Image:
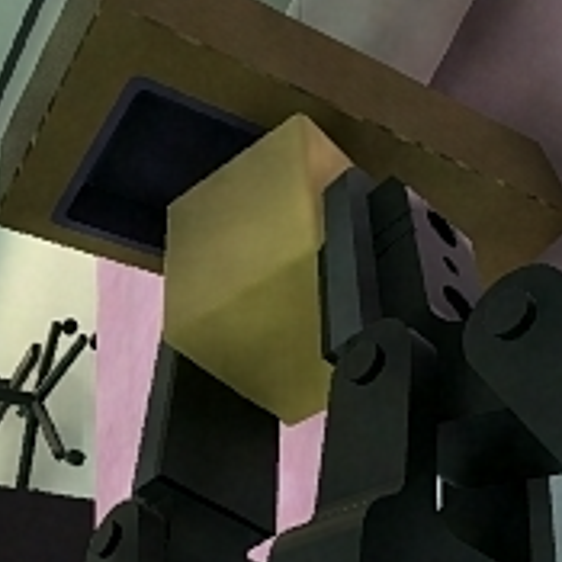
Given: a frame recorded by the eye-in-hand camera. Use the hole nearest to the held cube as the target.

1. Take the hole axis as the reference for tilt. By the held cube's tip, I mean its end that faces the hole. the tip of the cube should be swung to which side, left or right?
left
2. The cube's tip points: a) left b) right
b
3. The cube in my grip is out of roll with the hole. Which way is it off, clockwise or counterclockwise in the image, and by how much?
Clockwise, by 18°.
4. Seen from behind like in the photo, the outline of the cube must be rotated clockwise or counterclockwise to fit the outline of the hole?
counterclockwise
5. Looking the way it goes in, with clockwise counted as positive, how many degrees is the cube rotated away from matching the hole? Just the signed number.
+18
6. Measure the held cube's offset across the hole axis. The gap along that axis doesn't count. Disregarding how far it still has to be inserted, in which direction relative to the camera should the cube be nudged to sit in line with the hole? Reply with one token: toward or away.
toward
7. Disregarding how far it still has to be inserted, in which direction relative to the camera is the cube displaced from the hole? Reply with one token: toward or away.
away
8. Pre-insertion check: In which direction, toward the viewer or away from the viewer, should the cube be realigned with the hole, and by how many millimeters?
Toward the viewer, 3.9 mm
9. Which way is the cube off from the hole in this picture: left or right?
right
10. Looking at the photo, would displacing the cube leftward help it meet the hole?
Yes
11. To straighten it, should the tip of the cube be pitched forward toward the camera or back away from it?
The tip should be pitched forward toward the camera.
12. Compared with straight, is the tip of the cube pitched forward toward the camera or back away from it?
The tip is pitched back away from the camera.
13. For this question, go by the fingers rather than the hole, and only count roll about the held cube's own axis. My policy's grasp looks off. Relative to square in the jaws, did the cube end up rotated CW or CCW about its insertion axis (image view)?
CW
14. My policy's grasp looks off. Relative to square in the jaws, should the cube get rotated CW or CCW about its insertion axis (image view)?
CCW
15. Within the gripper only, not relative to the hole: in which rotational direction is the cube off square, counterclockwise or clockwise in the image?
Clockwise
